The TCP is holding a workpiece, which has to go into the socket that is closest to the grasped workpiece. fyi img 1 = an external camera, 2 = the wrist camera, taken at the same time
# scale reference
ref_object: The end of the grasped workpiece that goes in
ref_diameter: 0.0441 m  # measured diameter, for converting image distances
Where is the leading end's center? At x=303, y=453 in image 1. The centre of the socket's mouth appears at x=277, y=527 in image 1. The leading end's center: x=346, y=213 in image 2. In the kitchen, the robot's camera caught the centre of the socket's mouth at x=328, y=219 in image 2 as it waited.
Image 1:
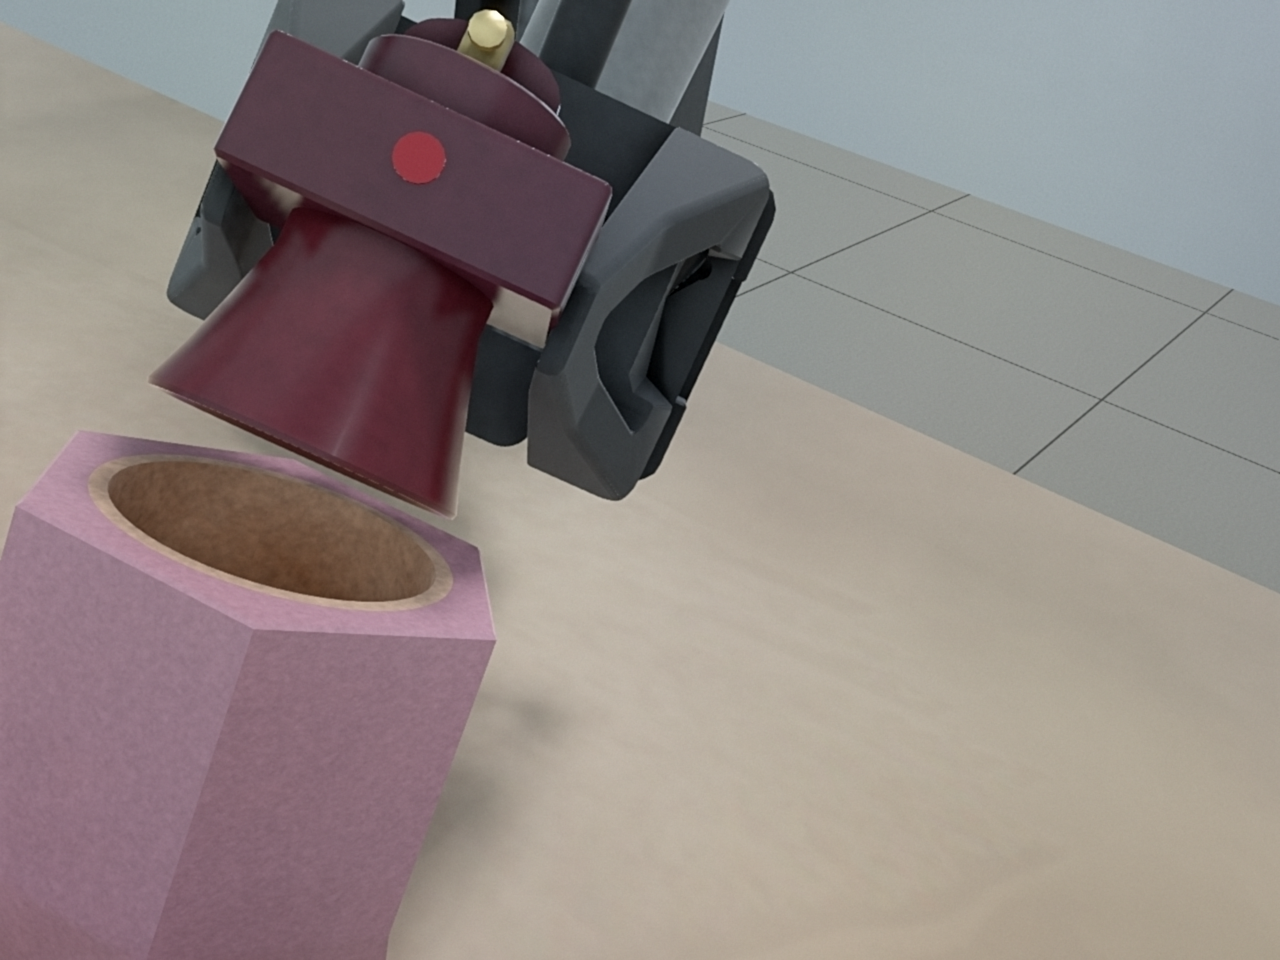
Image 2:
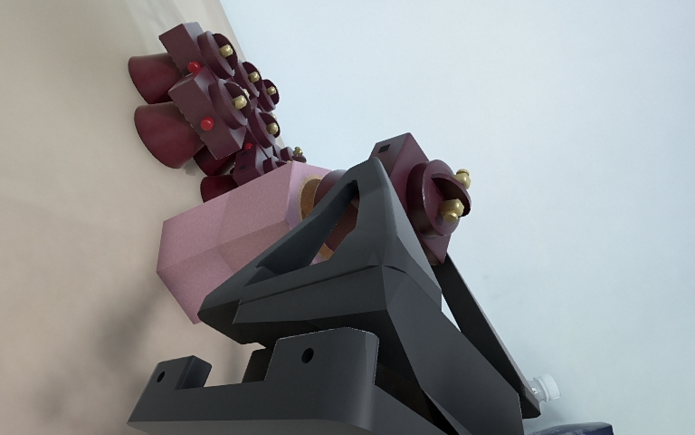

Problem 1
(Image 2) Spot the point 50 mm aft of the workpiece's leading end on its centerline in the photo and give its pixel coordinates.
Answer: x=434, y=198
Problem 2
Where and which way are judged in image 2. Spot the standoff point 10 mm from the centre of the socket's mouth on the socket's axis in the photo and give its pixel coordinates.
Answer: x=344, y=214
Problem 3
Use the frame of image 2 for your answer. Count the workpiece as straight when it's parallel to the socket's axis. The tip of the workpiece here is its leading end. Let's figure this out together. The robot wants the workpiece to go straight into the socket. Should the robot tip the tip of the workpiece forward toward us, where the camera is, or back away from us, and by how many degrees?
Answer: Forward toward us, 17 degrees.
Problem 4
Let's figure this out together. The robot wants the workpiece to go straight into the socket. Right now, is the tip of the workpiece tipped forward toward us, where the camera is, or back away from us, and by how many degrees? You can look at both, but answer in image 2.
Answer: Back away from us, 17 degrees.
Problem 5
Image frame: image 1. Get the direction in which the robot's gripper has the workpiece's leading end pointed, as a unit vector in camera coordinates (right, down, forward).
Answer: [-0.40, 0.91, -0.10]
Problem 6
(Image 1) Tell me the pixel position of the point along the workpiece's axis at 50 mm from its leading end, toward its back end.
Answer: x=458, y=123
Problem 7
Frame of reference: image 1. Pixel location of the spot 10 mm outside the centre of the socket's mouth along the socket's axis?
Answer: x=299, y=459
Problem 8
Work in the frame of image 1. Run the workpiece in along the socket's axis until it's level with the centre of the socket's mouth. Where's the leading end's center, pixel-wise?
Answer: x=279, y=528
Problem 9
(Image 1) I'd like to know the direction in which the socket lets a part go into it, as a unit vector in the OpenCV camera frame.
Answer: [-0.35, 0.91, 0.21]
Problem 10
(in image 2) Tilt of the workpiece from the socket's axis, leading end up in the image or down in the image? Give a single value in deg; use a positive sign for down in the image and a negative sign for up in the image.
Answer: -8
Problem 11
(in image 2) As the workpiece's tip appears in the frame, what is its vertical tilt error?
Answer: Tip tilted up
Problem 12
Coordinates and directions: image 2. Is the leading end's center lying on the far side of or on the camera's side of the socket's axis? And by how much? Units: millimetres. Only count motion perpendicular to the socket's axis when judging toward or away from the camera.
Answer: camera's side, 0.1 mm
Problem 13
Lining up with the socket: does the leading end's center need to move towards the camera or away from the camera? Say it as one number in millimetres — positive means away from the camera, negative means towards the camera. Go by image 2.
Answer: 0.1
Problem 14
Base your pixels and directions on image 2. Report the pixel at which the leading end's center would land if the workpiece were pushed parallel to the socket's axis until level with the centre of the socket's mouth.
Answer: x=328, y=219
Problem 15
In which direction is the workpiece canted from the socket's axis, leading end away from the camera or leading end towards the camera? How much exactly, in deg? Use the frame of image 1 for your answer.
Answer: towards, 17°
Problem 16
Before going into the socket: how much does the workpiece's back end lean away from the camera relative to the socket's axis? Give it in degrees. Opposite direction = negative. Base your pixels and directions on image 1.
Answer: 17
